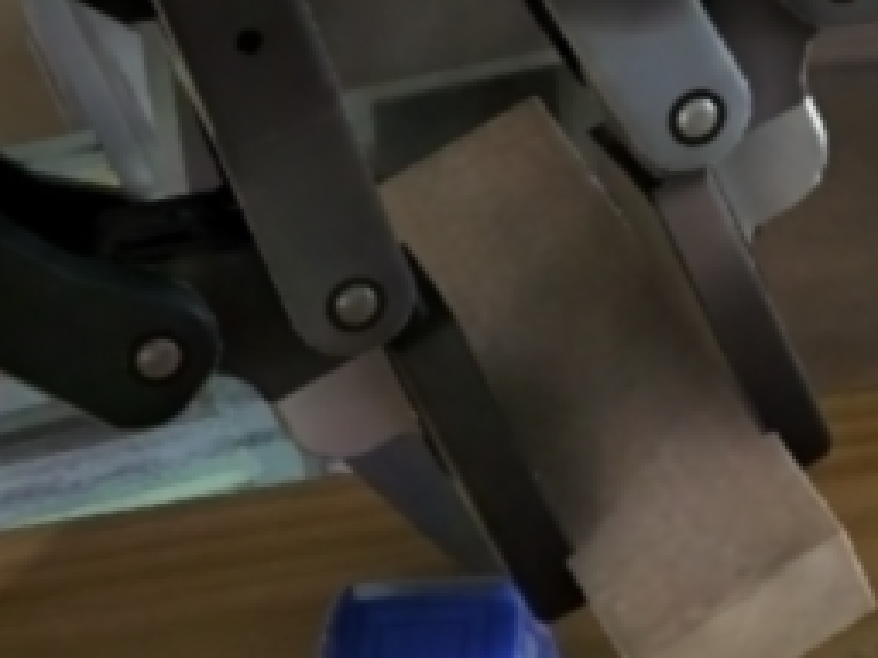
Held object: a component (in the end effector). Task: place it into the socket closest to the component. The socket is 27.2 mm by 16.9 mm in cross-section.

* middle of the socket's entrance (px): (486, 142)
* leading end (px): (463, 184)
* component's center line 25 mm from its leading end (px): (549, 317)
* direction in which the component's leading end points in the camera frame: [-0.46, -0.57, 0.68]
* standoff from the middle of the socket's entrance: 8.6 mm
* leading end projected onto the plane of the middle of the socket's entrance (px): (442, 154)
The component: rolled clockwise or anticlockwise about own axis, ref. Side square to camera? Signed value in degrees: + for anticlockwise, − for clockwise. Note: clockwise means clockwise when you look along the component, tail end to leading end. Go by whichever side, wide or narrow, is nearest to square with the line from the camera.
-3.5
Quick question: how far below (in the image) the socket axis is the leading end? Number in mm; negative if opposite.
+0.7
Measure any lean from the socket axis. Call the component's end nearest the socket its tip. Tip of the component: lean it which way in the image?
Right
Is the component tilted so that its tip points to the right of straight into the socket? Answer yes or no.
no
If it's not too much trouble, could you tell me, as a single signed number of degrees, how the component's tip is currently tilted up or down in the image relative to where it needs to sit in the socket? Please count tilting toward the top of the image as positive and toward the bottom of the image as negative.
+13.7°
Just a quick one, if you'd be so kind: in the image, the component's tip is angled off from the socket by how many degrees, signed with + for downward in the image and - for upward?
-13.7°
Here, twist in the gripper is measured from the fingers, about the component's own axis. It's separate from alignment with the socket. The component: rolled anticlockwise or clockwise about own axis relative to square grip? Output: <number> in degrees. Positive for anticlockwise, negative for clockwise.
+1.7
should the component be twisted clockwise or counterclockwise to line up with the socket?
clockwise
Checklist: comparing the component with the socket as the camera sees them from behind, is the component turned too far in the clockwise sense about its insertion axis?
No
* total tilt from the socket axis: 14.7 deg
